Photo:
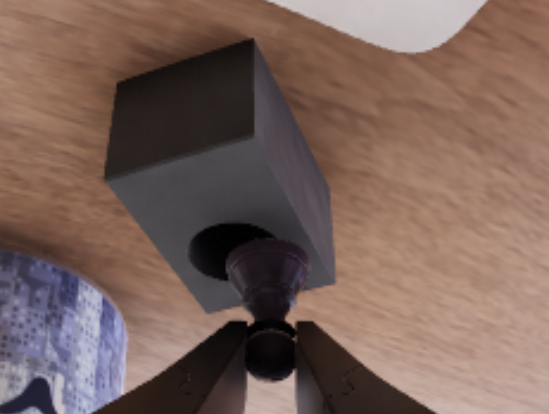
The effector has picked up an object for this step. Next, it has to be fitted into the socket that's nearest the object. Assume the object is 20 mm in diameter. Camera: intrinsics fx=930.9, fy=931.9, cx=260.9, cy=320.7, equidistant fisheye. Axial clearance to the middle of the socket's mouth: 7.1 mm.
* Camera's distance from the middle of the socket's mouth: 22.9 cm
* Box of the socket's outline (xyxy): [187, 222, 281, 281]
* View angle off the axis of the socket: 51 degrees
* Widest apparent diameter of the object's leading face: 84 px
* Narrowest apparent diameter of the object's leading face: 52 px
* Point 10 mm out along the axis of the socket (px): [234, 285]
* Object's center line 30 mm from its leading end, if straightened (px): [269, 373]
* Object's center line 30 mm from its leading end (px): [271, 372]
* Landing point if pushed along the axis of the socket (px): [267, 241]
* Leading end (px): [268, 264]

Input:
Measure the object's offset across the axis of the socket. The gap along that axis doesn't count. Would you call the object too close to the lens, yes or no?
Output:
Yes

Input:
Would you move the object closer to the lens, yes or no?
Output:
No
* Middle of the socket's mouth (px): [234, 253]
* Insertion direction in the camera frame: [-0.01, -0.82, 0.57]
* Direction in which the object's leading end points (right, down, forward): [-0.02, -0.82, 0.57]
